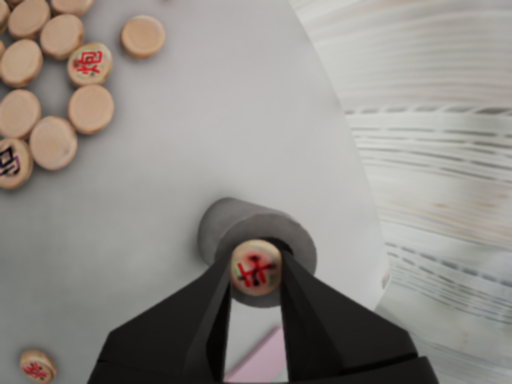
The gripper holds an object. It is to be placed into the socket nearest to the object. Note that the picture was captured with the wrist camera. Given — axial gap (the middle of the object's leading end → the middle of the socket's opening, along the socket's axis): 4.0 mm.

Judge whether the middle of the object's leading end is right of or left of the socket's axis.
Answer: left
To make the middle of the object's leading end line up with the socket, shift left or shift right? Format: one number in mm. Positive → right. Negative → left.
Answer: +5.0
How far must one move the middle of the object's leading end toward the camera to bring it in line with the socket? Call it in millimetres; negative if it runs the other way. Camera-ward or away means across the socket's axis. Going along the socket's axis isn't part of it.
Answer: -2.7
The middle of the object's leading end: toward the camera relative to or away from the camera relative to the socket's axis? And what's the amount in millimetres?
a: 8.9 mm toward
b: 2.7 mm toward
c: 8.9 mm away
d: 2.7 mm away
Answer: b
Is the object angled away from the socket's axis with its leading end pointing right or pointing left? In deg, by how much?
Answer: right, 1°
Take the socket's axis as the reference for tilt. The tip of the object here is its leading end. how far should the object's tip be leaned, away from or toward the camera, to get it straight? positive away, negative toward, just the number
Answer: -6°
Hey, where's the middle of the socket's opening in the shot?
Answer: [266, 264]
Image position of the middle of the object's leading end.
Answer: [256, 264]
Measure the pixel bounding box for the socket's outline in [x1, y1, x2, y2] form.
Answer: [236, 236, 295, 290]
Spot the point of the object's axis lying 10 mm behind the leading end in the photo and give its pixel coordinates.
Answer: [256, 270]
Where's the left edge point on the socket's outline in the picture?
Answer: [236, 268]
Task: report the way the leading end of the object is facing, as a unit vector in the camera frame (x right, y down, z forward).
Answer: [-0.01, 0.00, 1.00]
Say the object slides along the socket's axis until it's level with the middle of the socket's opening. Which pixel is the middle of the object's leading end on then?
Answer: [255, 261]
